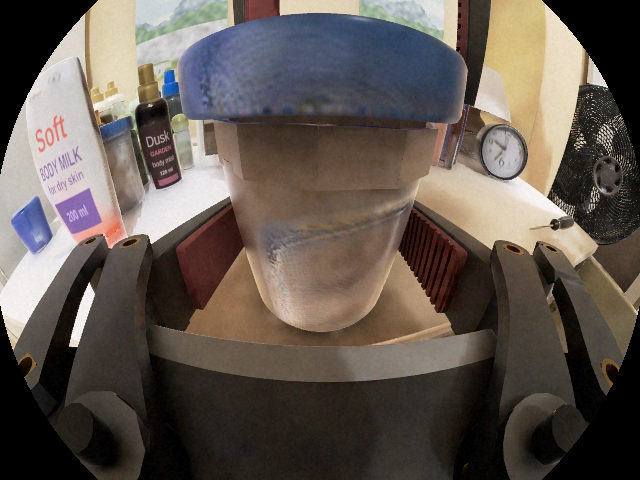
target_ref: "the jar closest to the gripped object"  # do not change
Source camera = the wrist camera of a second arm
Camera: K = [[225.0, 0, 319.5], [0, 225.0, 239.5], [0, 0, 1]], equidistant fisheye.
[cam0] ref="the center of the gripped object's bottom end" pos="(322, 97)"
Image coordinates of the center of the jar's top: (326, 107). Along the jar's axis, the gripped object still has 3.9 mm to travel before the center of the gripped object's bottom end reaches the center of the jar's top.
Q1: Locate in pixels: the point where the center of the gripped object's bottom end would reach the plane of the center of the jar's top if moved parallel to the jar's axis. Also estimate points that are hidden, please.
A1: (321, 108)
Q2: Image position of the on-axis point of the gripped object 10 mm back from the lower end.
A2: (322, 69)
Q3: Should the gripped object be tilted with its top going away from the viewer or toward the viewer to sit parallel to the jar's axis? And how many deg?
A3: 1 degree away
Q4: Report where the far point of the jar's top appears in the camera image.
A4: (325, 100)
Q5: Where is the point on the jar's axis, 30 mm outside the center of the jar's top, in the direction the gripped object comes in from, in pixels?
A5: (328, 29)
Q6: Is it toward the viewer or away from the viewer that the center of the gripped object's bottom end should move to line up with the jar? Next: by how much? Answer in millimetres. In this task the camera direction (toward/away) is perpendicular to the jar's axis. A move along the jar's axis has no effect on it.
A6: Hard to tell from this view: somewhere between 2.0 mm away and 19.0 mm away. A closer look or another angle would help.
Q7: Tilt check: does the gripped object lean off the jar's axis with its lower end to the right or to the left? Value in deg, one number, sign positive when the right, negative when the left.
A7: 1
